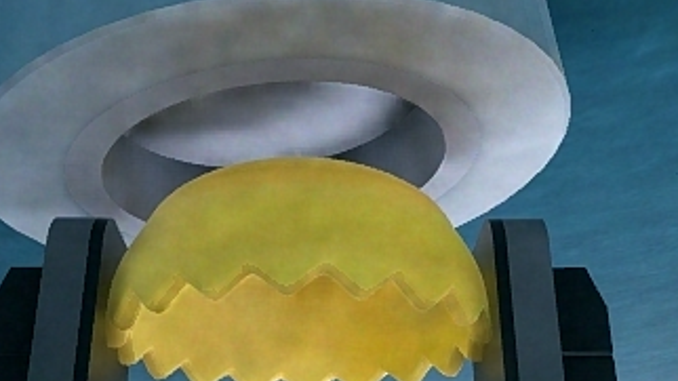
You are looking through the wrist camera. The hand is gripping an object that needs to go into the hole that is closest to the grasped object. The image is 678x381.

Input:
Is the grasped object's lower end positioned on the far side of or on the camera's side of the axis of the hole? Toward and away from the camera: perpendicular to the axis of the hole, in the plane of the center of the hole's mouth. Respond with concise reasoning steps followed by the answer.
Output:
Leading end at [300, 201], hole at [276, 171]
Gap along the axis ≈ 5.9 mm
Pushed straight in, it lands at [296, 161]
Its miss has a component of 8.3 px towards the camera
Scale that way ≈ 3.28 px/mm
Offset = 8.3 / 3.28 = 2.5 mm
Answer: Camera's side

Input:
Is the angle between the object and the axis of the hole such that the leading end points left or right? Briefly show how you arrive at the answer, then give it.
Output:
Leading end at [300, 201]
20 mm back along its center line: [299, 349]
If it were straight, that would be at [317, 348]
The difference has a component of 18.6 px left
At about 8.13 px/mm, that's 18.6 / 8.13 = 2.3 mm
Its rear end leans asin(2.3 / 20) = 7° that way, so its leading end points right
Answer: Right
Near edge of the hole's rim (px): [264, 82]
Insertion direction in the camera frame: [-0.12, -0.90, 0.42]
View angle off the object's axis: 66°
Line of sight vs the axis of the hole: 64°
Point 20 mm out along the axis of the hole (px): [291, 311]
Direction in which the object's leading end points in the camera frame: [0.00, -0.91, 0.42]
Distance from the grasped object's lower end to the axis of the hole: 3.8 mm
